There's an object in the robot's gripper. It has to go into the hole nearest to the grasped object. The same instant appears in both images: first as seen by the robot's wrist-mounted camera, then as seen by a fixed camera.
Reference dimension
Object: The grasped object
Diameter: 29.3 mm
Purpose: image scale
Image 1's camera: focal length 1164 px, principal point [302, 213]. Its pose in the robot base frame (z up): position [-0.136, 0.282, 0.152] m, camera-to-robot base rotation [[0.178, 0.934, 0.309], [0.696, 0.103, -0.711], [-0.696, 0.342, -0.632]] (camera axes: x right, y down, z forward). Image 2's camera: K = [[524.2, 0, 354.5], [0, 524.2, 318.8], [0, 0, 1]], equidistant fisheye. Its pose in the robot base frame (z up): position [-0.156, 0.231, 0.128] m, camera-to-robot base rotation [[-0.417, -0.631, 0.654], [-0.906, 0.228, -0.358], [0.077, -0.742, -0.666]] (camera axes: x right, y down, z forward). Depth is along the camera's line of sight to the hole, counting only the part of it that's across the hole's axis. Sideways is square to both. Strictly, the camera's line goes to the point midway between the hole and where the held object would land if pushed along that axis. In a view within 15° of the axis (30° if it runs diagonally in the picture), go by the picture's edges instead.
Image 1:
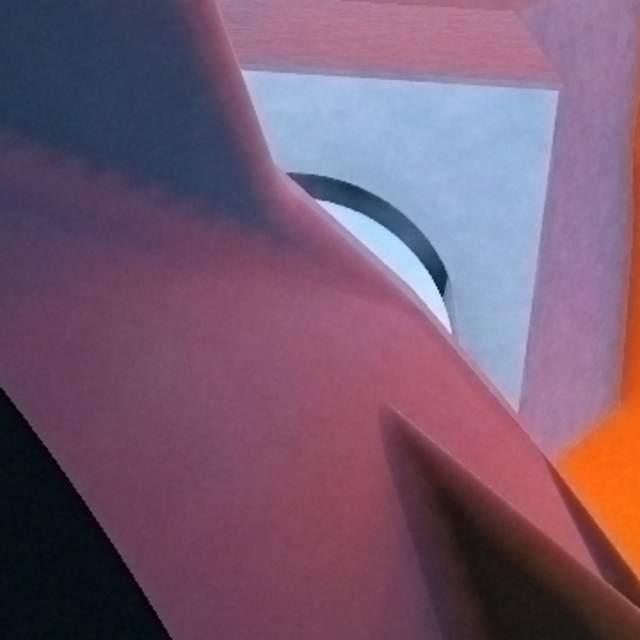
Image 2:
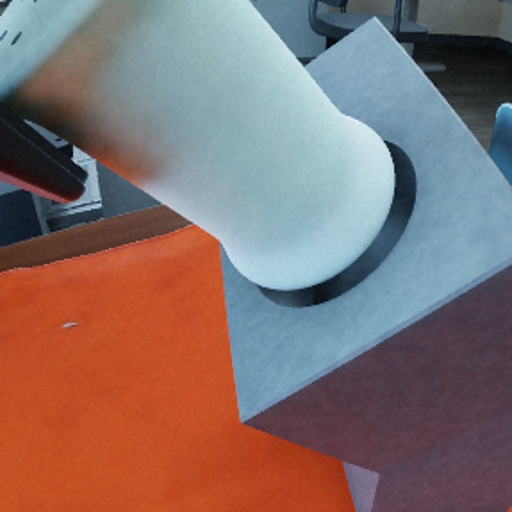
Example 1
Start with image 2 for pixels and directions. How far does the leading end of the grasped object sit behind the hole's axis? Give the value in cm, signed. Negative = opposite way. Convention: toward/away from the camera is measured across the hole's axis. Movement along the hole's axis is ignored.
+0.04

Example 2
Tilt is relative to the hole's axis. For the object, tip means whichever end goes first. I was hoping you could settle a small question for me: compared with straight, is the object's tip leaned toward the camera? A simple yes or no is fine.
No

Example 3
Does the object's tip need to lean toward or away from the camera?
It needs to lean toward the camera.
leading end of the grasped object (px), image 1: [294, 353]
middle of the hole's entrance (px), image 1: [292, 330]
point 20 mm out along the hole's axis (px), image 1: [274, 434]
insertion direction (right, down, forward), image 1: [0.06, -0.32, 0.94]
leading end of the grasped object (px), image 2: [306, 201]
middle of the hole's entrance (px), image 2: [326, 216]
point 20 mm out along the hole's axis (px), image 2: [241, 138]
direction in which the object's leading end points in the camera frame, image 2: [0.42, 0.28, 0.86]
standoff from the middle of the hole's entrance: 0.45 cm
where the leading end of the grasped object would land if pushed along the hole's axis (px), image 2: [323, 217]
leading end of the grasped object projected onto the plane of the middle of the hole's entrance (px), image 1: [297, 332]

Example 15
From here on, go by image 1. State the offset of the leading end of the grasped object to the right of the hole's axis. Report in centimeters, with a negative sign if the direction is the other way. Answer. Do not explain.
+0.05
